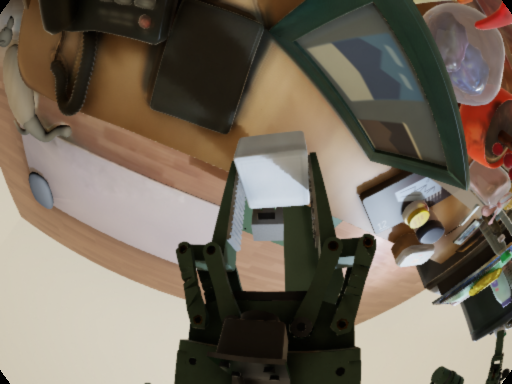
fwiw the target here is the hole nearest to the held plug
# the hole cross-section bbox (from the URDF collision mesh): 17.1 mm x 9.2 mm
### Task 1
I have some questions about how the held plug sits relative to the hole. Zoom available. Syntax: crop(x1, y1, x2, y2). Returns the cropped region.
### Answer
crop(220, 140, 320, 240)
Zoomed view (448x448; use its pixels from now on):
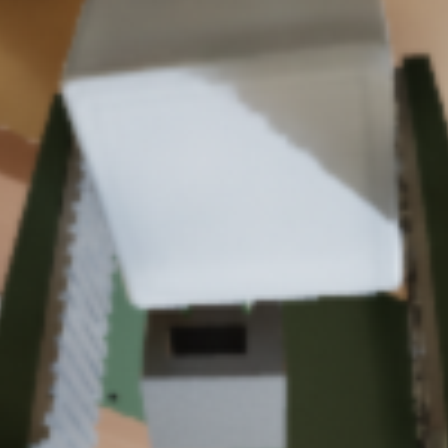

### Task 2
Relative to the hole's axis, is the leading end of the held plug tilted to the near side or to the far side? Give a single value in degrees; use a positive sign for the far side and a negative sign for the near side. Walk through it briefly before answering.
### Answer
If it were straight, the held plug would be seen about 46° from end-on
It's seen about 43° from end-on
Its rear end leans 46 - 43 = 3° to the near side, so its leading end points to the far side
So: +3

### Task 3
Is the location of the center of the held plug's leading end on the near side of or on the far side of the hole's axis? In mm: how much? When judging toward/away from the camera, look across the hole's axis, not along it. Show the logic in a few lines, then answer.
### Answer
Leading end at [217, 304], hole at [206, 340]
Gap along the axis ≈ 8.0 mm
Pushed straight in, it lands at [219, 331]
Its miss has a component of 8.1 px to the far side
Scale that way ≈ 3.28 px/mm
Offset = 8.1 / 3.28 = 2.5 mm
So: far side, 2.5 mm

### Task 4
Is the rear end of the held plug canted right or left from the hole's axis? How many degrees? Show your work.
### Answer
Leading end at [217, 304]
50 mm back along its center line: [173, 118]
If it were straight, that would be at [203, 103]
The difference has a component of 31.7 px left
At about 5.59 px/mm, that's 31.7 / 5.59 = 5.7 mm
Its rear end leans asin(5.7 / 50) = 7° that way, so its leading end points right
So: left, 7 deg

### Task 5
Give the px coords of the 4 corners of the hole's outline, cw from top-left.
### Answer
[168, 326], [245, 324], [246, 354], [166, 356]

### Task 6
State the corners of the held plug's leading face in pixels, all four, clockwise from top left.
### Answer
[186, 295], [251, 291], [250, 313], [183, 318]

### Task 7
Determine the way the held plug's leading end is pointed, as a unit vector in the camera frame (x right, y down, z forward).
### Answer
[0.20, 0.71, 0.67]
